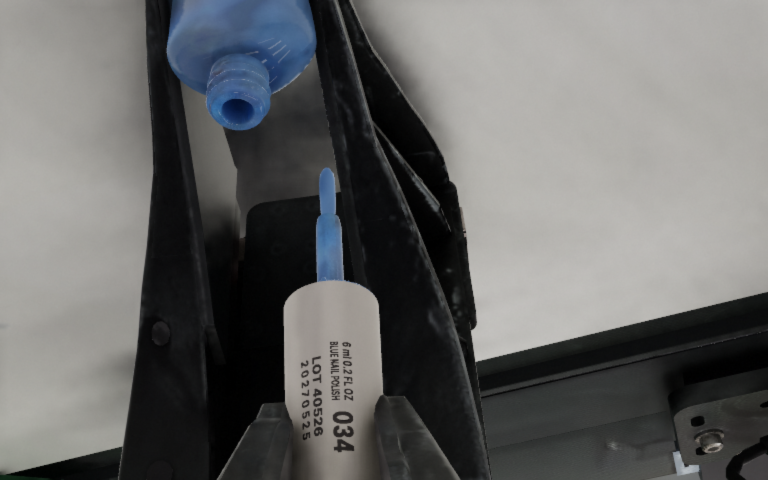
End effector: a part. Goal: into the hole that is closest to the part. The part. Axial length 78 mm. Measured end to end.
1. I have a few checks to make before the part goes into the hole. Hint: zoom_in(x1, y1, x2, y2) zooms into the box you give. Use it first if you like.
zoom_in(150, 40, 460, 350)
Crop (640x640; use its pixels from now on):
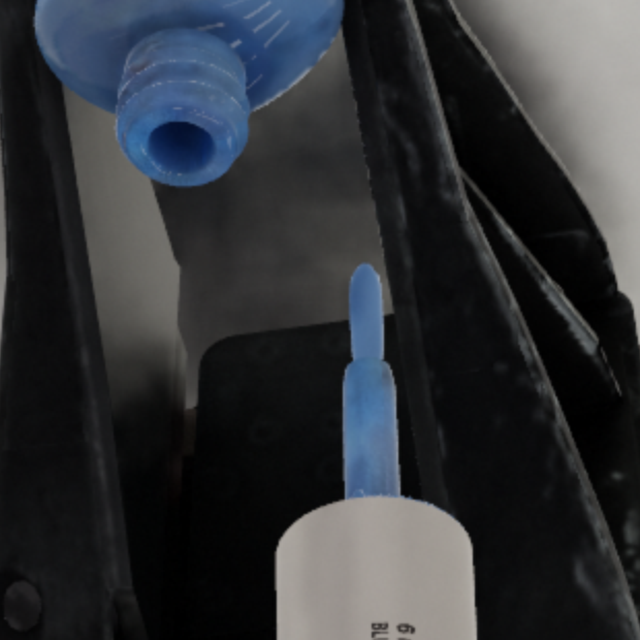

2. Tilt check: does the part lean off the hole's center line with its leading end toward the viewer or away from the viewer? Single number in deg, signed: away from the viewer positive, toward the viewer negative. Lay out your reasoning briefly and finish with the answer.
If it were straight, the part would be seen about 46° from end-on
It's seen about 45° from end-on
Its tail end leans 46 - 45 = 1° toward the viewer, so its leading end points away from the viewer
=> +1

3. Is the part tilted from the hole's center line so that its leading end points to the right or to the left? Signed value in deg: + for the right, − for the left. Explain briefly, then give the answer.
Leading end at (364, 268)
30 mm back along its center line: (372, 514)
If it were straight, that would be at (376, 518)
The difference has a component of 3.7 px to the left
At about 11.52 px/mm, that's 3.7 / 11.52 = 0.3 mm
Its tail end leans asin(0.3 / 30) = 1° that way, so its leading end points to the right
=> +1

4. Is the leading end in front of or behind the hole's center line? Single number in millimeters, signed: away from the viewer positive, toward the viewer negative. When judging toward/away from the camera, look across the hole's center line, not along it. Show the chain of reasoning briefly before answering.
Leading end at (364, 268), hole at (181, 147)
Gap along the axis ≈ 8.4 mm
Pushed straight in, it lands at (362, 207)
Its miss has a component of 57.7 px away from the viewer
Scale that way ≈ 7.45 px/mm
Offset = 57.7 / 7.45 = 7.7 mm
=> +7.7
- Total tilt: 1 degree
